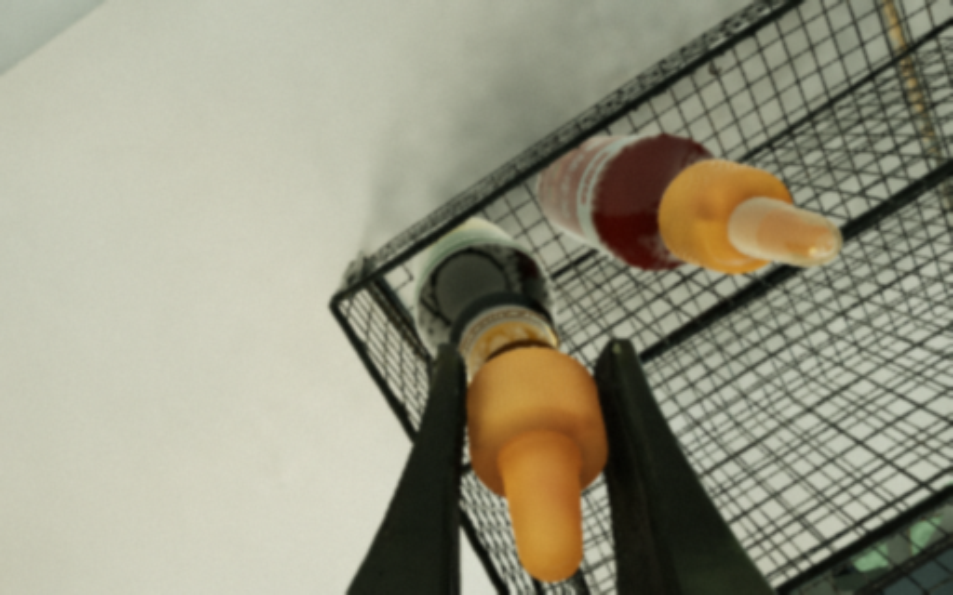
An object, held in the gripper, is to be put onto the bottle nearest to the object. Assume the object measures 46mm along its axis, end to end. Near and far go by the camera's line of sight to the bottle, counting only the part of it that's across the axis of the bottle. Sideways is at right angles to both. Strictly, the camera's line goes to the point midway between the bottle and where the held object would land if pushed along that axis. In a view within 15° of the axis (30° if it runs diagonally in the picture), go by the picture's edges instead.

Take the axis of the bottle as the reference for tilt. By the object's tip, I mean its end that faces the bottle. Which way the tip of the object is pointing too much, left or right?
It points too much to the right.
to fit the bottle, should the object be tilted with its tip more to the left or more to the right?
left
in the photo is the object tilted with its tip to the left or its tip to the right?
right
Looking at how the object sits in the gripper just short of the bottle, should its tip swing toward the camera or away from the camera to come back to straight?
Its tip should swing 9° away from the camera.
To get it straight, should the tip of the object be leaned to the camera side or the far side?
Lean it 9° to the far side.
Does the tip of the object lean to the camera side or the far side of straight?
It leans to the camera side, by 9°.
